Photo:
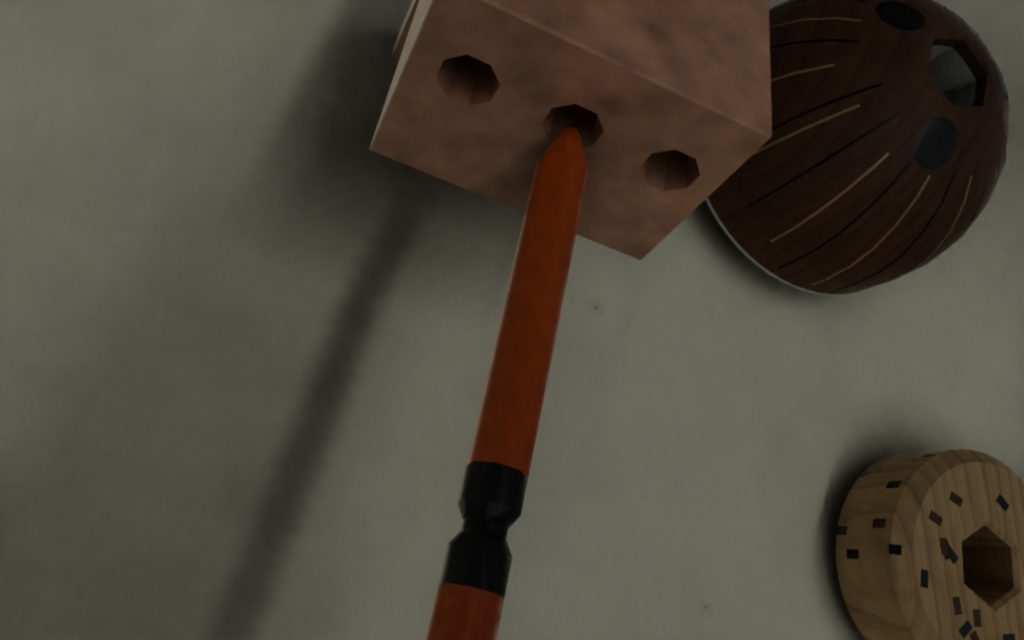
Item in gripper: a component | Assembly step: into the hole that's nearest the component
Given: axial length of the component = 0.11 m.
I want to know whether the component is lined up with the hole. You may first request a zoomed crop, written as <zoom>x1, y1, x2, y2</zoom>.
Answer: <zoom>450, 60, 700, 310</zoom>
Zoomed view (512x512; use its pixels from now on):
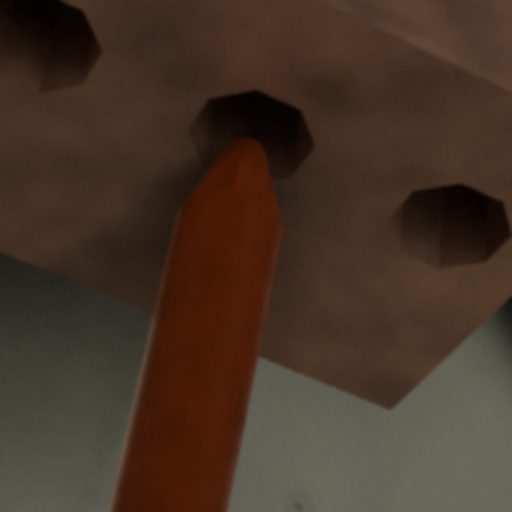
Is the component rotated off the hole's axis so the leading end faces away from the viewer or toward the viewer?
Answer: Toward
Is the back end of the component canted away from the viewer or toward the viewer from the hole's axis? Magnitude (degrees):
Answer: Away, 5.7°
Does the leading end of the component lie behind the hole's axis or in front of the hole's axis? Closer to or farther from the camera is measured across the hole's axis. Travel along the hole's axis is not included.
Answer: Behind
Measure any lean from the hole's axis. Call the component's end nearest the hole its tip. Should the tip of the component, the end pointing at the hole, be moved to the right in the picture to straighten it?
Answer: No
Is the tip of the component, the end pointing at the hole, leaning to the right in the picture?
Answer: Yes
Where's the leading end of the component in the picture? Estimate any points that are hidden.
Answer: (245, 149)
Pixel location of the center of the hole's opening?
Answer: (250, 138)
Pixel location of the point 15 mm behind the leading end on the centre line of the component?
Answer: (205, 334)
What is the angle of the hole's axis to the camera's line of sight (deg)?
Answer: 44.4°
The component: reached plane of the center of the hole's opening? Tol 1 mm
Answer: Yes
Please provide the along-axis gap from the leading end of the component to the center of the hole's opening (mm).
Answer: 0.4 mm
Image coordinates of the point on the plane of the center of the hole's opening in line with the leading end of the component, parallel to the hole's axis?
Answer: (246, 145)
